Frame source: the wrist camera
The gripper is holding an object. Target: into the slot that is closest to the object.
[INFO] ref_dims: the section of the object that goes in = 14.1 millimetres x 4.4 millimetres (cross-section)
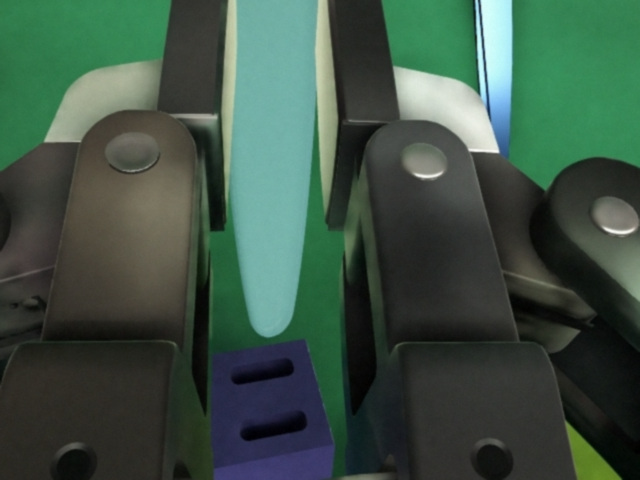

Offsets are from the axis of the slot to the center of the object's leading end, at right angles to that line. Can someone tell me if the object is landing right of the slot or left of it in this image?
It's landing right of it.

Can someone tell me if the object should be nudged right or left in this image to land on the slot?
It should be nudged left.

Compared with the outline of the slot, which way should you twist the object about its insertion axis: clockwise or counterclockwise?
Twist it clockwise.

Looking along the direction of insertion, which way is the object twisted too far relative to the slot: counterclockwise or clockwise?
counterclockwise

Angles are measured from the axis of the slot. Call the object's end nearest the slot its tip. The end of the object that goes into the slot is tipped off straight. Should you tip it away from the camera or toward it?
away

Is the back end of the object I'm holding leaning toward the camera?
No.
